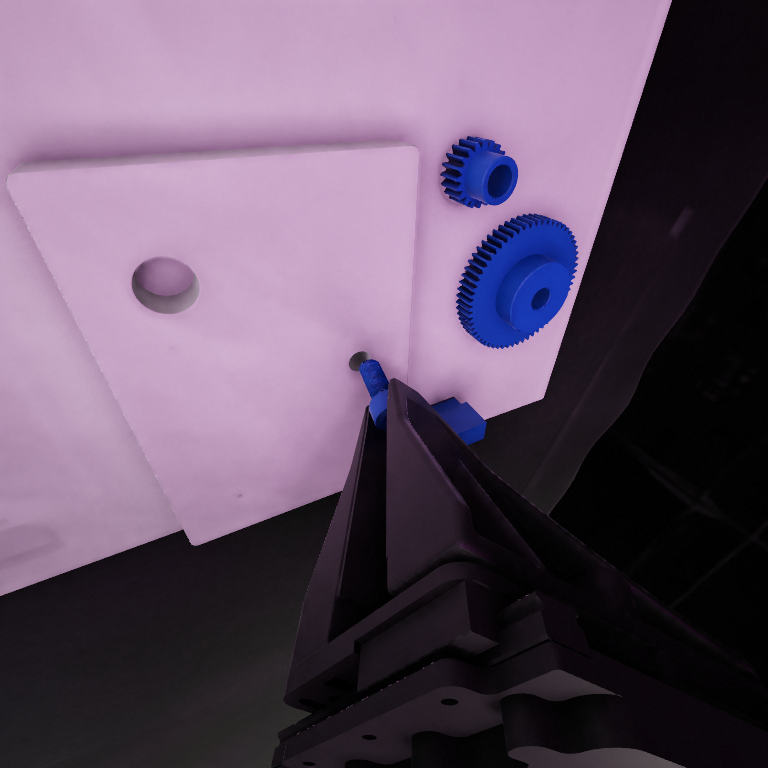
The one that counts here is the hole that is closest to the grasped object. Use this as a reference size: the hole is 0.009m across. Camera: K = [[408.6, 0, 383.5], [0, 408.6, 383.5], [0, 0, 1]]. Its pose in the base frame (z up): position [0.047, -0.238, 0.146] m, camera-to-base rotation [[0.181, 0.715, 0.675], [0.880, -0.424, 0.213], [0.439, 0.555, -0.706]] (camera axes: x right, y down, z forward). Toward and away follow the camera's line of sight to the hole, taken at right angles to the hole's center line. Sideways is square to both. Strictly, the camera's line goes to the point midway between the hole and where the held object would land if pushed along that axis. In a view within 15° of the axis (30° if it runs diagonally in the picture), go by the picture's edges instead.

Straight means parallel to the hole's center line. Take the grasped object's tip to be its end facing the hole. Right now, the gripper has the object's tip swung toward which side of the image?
Right
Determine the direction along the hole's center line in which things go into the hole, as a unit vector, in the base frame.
[0.00, 0.00, -1.00]
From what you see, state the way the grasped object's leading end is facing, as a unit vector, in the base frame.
[-0.06, 0.14, -0.99]
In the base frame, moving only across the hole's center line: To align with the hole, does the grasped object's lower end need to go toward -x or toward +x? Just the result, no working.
+x
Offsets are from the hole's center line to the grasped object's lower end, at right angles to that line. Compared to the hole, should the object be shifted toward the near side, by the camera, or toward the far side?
Toward the far side, 1 mm.
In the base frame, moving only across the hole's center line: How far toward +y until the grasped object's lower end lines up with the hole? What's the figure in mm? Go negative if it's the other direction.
-1
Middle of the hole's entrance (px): (359, 361)
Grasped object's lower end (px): (369, 366)
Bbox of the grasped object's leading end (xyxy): [359, 358, 379, 374]
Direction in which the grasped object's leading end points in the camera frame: [-0.32, -0.65, 0.69]
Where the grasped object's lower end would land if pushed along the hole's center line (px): (361, 357)
